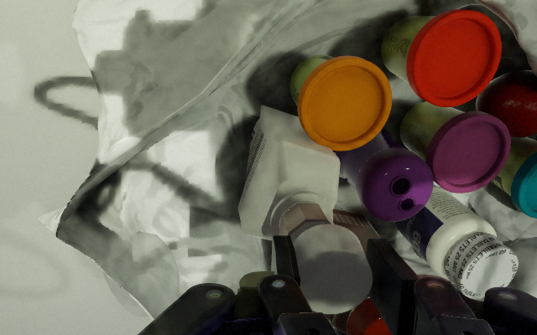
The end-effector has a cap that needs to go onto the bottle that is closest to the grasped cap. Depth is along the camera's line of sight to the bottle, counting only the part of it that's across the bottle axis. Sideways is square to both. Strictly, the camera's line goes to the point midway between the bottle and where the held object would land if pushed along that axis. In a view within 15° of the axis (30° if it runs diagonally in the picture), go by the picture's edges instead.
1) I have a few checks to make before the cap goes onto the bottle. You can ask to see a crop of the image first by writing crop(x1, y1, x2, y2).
crop(250, 190, 380, 320)
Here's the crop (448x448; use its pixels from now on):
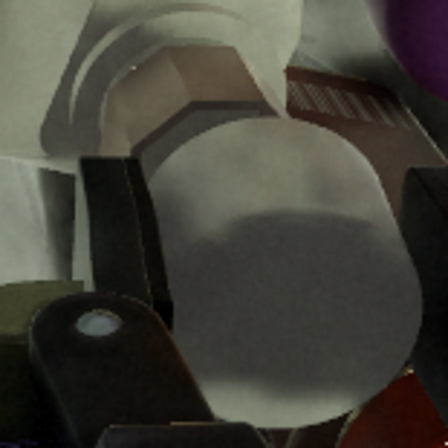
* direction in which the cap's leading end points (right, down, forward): [-0.03, -0.37, 0.93]
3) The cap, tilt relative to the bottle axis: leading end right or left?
right
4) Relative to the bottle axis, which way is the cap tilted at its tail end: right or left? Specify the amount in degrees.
6° left
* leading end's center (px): [260, 228]
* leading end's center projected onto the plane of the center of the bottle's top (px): [234, 176]
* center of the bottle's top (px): [215, 181]
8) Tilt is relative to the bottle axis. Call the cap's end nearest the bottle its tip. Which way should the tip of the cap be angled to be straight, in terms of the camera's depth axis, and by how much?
Toward the camera, 6°
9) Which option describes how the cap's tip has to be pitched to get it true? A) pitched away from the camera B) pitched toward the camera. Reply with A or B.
B
